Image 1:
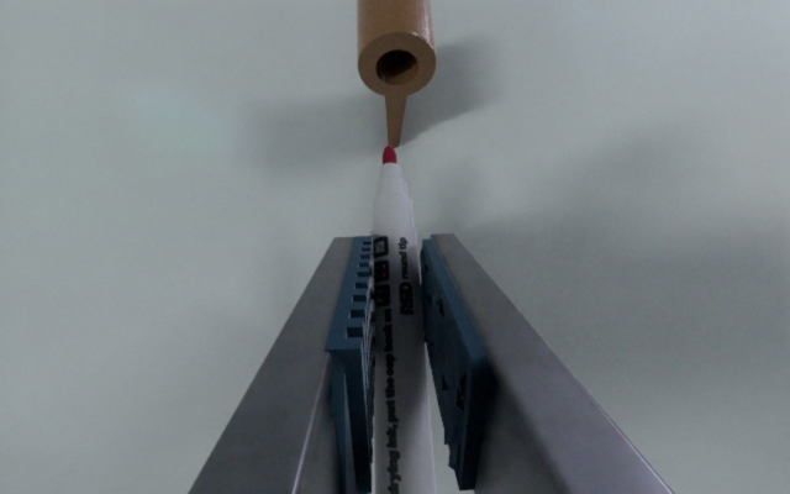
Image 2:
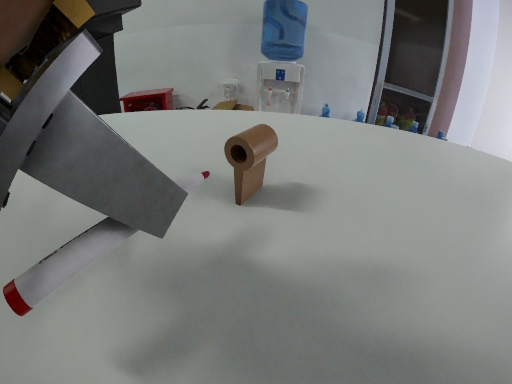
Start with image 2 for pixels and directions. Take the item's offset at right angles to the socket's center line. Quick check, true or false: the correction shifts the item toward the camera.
True

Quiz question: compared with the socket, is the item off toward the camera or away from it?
Away from it

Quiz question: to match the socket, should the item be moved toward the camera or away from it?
Toward it

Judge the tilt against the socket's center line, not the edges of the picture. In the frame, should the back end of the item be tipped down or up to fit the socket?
down

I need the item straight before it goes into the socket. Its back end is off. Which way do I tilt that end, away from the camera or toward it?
Away from the camera.

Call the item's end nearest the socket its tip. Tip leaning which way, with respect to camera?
Away from the camera.
